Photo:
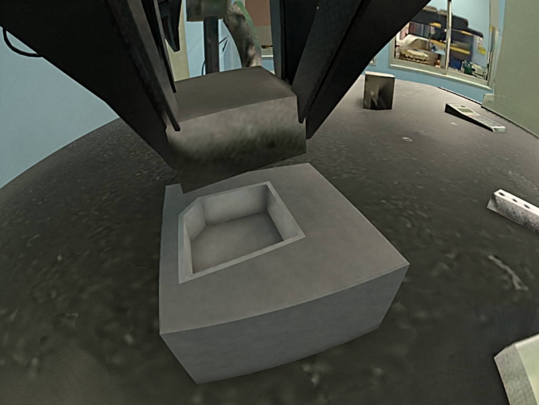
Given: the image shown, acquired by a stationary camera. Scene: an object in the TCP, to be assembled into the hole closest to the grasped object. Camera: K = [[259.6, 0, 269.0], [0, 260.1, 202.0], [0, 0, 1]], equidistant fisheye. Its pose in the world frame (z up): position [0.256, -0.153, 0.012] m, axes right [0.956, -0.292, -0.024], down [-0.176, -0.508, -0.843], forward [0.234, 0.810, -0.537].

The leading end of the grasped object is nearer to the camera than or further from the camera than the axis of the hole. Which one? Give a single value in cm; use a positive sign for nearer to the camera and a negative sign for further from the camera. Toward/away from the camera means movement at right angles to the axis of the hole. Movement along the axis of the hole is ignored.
-0.04
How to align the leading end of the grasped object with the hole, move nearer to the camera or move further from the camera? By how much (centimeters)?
Nearer, 0.04 cm
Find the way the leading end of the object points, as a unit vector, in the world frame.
[0.07, 0.02, -1.00]
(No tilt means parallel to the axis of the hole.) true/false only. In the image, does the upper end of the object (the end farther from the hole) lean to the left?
true
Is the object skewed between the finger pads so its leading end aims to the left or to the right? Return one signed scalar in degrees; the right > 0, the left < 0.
0
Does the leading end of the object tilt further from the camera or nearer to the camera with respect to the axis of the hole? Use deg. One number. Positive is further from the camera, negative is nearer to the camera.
2
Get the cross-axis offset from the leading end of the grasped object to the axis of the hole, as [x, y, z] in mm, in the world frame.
[-3.4, 0.0, 0.0]
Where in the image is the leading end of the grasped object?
[237, 147]
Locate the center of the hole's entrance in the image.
[233, 220]
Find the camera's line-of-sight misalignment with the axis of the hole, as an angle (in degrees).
54°
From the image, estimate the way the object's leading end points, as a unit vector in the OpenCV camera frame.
[0.08, 0.82, 0.57]
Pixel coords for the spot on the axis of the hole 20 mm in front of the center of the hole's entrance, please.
[227, 167]
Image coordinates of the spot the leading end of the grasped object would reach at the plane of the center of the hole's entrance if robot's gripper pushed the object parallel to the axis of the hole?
[243, 218]
